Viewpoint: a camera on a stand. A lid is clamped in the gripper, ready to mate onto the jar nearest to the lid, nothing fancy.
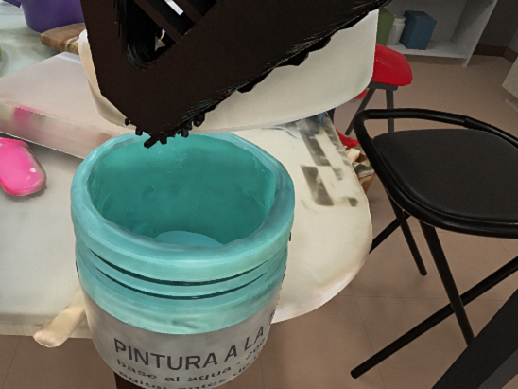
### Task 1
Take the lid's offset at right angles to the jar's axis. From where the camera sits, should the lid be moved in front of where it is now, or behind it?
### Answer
in front

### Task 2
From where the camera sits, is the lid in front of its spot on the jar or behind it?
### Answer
behind

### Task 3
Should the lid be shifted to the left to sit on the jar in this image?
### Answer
Yes

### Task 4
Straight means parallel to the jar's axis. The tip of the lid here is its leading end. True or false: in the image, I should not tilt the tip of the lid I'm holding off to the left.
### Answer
False

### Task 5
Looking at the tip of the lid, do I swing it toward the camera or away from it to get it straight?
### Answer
Away

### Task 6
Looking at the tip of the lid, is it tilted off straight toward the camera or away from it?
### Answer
Toward

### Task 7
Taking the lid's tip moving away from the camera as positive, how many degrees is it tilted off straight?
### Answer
-7°
